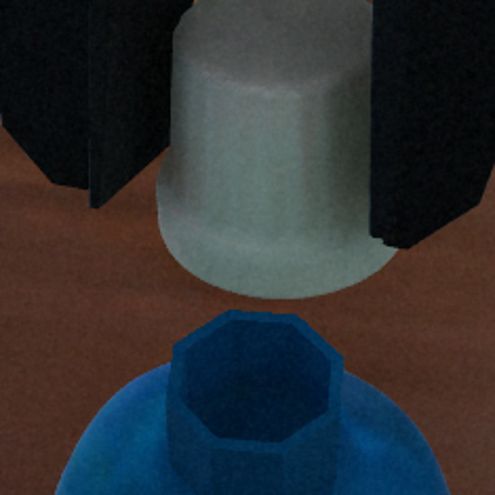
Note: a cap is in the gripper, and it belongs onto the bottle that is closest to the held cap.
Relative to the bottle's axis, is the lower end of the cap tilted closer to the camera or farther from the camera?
Closer
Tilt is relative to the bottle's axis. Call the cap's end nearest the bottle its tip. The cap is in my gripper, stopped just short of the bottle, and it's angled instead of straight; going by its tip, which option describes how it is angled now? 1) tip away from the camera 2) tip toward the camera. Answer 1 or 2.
2
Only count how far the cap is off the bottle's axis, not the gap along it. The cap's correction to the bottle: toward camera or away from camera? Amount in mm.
Toward camera, 5.6 mm.
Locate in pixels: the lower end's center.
[283, 219]
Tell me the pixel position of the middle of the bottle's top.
[255, 378]
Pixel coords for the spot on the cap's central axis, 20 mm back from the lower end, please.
[280, 61]
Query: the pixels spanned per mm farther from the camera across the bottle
7.3
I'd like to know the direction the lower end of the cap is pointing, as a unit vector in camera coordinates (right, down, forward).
[0.07, 0.78, 0.63]
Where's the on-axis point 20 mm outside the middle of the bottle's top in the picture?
[255, 261]
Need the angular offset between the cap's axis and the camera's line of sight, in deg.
50°
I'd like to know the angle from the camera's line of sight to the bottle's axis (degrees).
37°
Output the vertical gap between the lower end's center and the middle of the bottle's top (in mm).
20.1 mm
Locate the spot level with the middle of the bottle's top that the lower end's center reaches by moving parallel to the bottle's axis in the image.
[280, 339]
